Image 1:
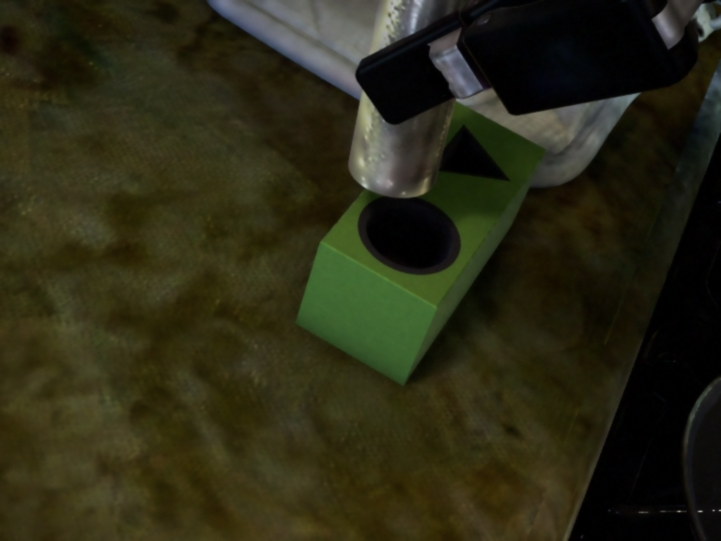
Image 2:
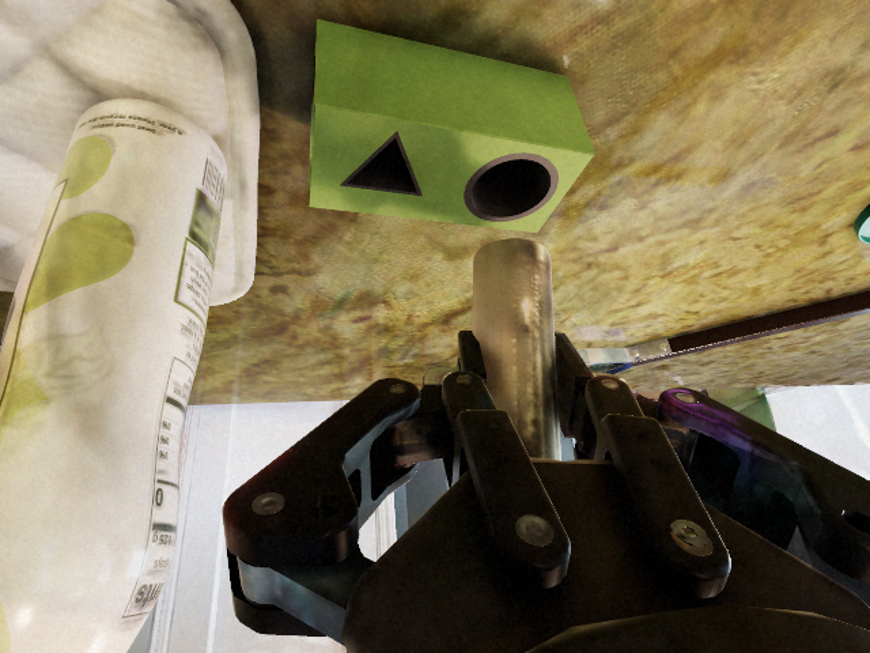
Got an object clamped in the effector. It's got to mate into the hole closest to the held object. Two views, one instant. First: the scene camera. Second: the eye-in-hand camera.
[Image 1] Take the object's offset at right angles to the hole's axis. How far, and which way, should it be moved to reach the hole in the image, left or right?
12.7 mm right

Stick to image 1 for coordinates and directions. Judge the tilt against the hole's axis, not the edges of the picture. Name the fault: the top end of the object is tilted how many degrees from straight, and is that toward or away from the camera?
8 degrees away from the camera

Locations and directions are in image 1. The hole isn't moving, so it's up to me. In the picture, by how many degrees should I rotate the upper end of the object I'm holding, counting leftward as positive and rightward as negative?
-6°

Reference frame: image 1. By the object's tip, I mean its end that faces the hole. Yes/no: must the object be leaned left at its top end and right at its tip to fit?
no

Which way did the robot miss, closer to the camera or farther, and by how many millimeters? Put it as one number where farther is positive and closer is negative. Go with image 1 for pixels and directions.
+1.3 mm

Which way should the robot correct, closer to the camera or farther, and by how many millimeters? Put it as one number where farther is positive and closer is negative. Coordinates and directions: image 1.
-1.3 mm

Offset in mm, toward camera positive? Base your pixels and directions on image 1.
-1.3 mm
